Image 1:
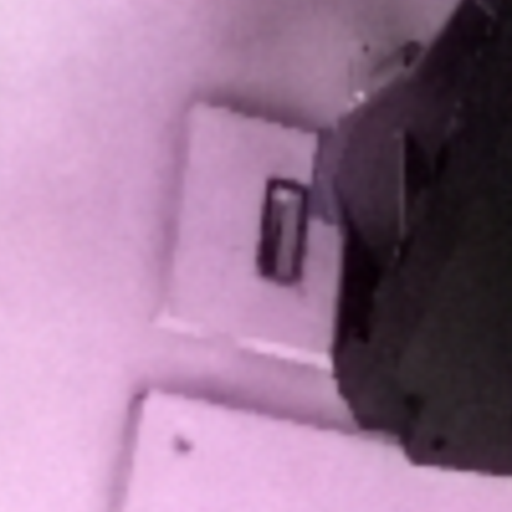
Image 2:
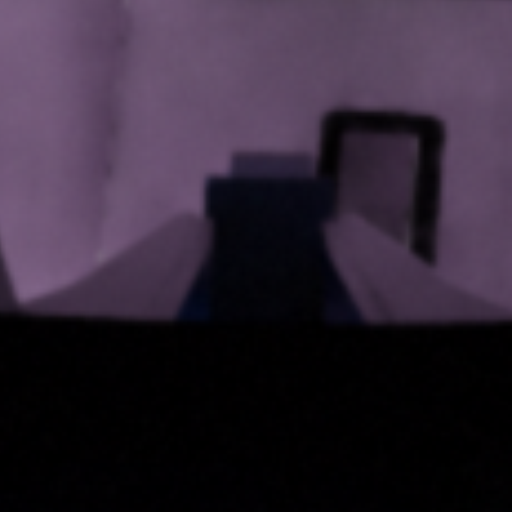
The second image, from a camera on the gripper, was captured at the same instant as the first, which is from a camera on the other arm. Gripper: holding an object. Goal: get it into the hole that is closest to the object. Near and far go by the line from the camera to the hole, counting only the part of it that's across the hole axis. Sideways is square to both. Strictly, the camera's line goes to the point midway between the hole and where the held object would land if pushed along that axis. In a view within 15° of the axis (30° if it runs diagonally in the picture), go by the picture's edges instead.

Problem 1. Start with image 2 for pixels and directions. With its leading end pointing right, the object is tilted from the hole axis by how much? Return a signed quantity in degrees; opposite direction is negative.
+0.5
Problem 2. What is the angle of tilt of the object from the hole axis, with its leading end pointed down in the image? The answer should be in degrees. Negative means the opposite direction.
-13.2
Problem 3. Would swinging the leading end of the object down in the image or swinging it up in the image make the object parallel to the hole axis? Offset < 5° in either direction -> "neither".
Down
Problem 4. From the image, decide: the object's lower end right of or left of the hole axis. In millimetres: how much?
Left, 9 mm
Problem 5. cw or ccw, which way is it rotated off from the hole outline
ccw
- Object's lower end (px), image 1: (325, 176)
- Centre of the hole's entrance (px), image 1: (283, 231)
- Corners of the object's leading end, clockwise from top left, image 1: (318, 127), (344, 132), (332, 224), (305, 219)
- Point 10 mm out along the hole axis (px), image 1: (304, 219)
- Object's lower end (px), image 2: (271, 260)
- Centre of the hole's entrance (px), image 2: (372, 230)
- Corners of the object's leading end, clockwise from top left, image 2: (231, 152), (313, 153), (310, 365), (229, 364)
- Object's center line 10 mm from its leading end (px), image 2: (268, 302)
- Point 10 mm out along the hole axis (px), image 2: (376, 240)
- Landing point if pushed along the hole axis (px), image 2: (274, 223)
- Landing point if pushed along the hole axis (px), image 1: (247, 221)
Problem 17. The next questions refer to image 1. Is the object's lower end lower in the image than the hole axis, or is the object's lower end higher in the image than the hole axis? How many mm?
Higher, 6 mm
